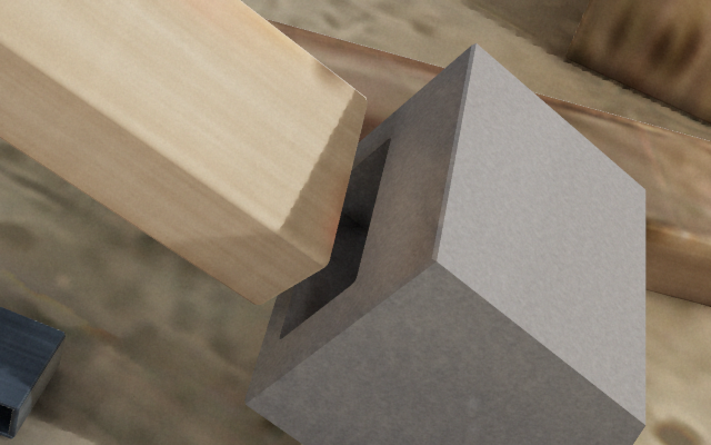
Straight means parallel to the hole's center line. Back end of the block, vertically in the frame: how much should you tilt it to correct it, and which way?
1.9°, up

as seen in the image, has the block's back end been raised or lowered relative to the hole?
it's been lowered.

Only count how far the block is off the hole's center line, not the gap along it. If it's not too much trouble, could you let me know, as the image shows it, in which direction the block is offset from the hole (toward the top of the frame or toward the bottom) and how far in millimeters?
Toward the top of the frame, 2.8 mm

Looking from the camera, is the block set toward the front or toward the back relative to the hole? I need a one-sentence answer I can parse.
It is set toward the back.

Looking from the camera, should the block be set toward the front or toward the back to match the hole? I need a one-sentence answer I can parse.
It should be set toward the front.

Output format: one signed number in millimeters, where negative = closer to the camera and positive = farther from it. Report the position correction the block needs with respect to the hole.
-5.0

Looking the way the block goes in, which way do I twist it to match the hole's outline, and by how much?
Counterclockwise, 8.1°

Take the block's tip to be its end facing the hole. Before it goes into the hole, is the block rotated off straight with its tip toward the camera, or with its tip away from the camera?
It's rotated with its tip away from the camera.
